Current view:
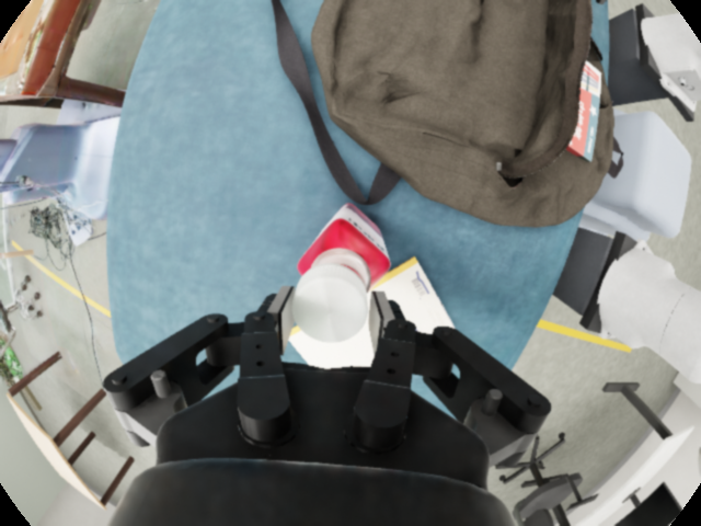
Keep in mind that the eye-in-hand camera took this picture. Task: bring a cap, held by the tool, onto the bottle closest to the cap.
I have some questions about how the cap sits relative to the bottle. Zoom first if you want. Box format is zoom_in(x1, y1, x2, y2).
zoom_in(280, 220, 400, 340)
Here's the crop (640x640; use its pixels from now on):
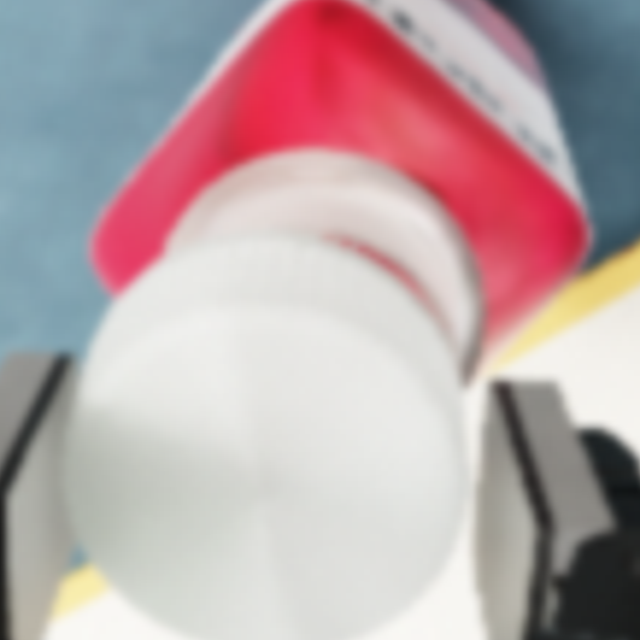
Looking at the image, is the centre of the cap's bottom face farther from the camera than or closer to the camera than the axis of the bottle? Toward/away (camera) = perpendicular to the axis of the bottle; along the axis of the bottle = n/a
Farther
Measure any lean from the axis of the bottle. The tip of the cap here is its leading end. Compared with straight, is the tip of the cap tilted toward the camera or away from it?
The tip is tilted 4° toward the camera.
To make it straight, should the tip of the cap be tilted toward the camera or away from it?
The tip should be tilted 4° away from the camera.
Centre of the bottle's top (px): (305, 375)
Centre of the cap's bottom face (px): (273, 407)
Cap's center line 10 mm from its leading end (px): (269, 453)
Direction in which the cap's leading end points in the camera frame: [-0.02, -0.36, 0.93]
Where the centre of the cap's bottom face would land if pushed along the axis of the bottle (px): (277, 389)
